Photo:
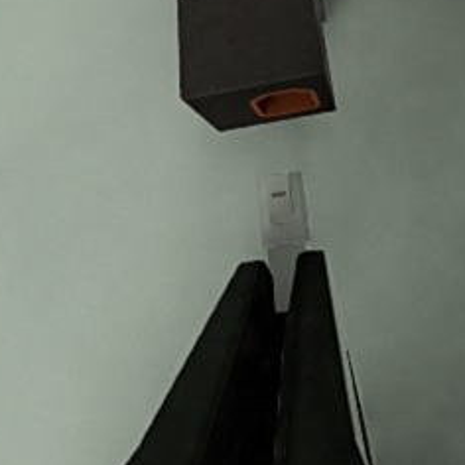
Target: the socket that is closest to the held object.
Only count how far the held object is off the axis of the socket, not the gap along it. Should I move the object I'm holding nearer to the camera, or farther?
I should move it nearer.
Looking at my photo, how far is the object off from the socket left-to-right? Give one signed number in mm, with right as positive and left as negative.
-2.8 mm
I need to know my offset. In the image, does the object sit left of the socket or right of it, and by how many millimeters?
Left of it, 2.8 mm
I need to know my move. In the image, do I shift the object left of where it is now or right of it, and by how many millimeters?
Right of it, 2.8 mm
